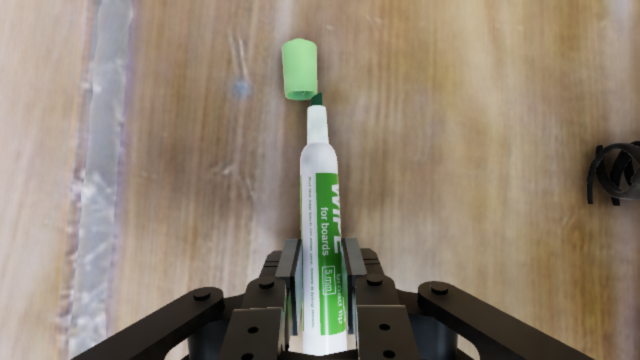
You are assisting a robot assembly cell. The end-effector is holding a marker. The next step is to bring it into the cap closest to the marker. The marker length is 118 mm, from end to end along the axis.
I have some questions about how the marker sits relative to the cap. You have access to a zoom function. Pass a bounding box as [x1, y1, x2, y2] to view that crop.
[270, 20, 420, 170]
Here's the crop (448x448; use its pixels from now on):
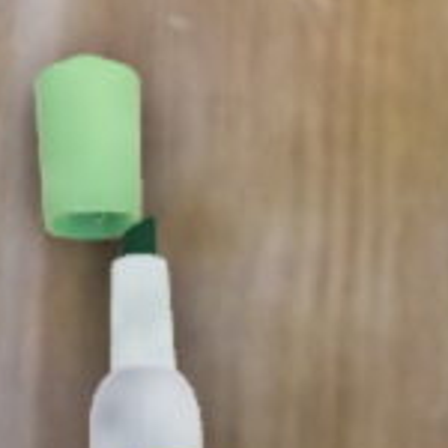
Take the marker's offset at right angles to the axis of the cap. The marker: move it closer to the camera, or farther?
Farther
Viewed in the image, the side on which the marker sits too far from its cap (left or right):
Right
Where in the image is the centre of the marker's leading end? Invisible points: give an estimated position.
[144, 217]
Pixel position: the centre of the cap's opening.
[93, 225]
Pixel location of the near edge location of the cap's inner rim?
[91, 210]
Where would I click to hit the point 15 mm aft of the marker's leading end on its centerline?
[147, 317]
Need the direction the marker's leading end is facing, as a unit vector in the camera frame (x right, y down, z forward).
[-0.03, -0.99, 0.10]
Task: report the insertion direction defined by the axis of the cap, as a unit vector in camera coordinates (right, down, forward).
[-0.05, -0.99, 0.10]
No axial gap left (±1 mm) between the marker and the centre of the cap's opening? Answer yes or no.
No
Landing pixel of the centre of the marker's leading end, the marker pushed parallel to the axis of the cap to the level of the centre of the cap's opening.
[142, 187]
